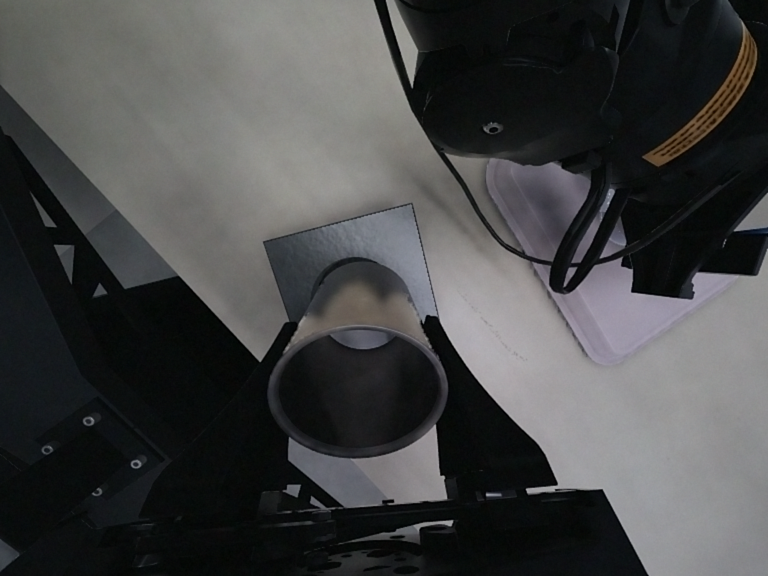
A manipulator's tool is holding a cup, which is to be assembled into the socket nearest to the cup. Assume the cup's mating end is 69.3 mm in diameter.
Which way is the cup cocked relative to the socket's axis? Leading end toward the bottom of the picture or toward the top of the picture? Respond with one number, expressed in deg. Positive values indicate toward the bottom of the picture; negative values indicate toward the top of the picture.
-15
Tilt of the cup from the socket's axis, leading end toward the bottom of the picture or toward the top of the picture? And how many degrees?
up, 15 deg
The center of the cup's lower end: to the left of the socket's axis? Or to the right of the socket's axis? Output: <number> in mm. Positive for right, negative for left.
6.5
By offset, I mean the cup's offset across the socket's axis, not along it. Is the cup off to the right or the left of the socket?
It's off to the right.
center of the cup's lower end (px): (364, 308)
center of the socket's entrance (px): (356, 302)
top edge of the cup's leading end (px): (363, 261)
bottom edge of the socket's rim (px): (356, 345)
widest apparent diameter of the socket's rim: 90 px
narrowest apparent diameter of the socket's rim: 88 px
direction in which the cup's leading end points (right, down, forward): [-0.06, -0.38, 0.92]
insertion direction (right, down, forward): [-0.06, -0.13, 0.99]
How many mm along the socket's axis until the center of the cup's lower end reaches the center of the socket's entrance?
Hard to tell from nearly end-on: probably 0 to 17 mm. A look from the side would help.
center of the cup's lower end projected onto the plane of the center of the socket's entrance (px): (364, 304)
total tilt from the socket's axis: 15 deg
